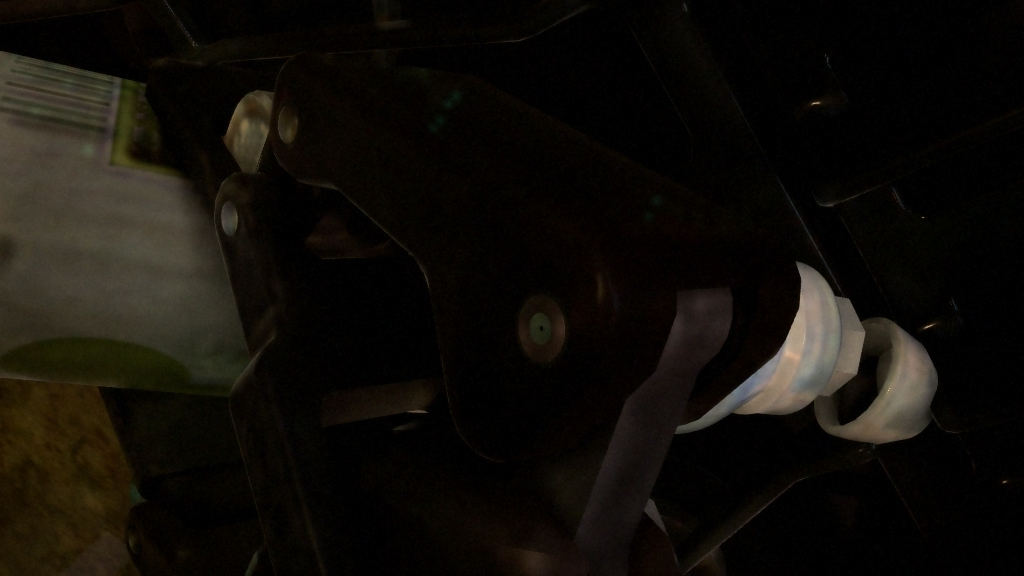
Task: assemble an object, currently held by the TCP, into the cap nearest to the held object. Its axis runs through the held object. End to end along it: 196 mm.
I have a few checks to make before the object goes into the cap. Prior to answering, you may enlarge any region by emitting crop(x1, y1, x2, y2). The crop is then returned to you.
crop(730, 240, 990, 500)
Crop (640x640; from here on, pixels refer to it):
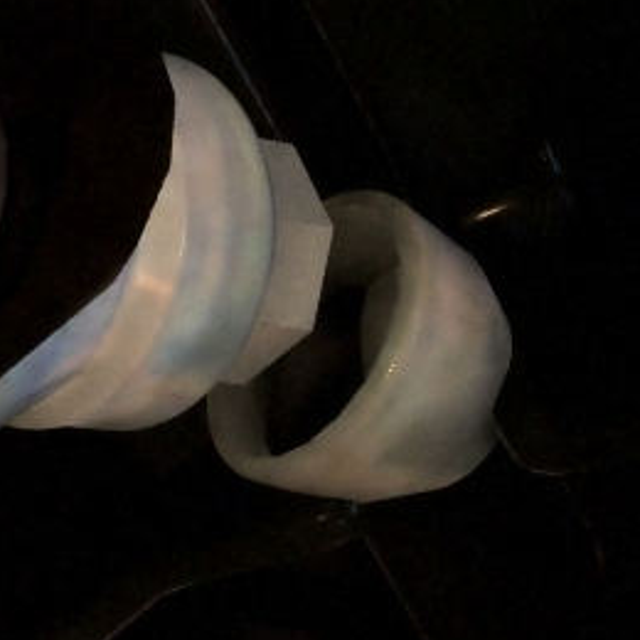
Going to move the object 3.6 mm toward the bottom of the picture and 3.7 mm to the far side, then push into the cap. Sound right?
Not yet. That move goes the wrong way. Swing the object's back end 13° toward the top of the picture and 18° to the far side, pivoting on its leading end. Move the object 3.6 mm toward the bottom of the picture and 3.7 mm to the near side. Then push it straight in.
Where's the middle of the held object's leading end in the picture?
(232, 255)
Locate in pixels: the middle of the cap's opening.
(303, 329)
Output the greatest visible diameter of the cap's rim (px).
275 px
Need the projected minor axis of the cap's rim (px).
148 px
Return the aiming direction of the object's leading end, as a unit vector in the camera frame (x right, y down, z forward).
[0.89, 0.14, 0.43]
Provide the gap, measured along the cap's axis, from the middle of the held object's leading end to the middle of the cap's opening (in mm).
8.5 mm
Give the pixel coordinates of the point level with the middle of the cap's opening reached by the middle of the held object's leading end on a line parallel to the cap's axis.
(302, 290)
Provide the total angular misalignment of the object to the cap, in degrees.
22°
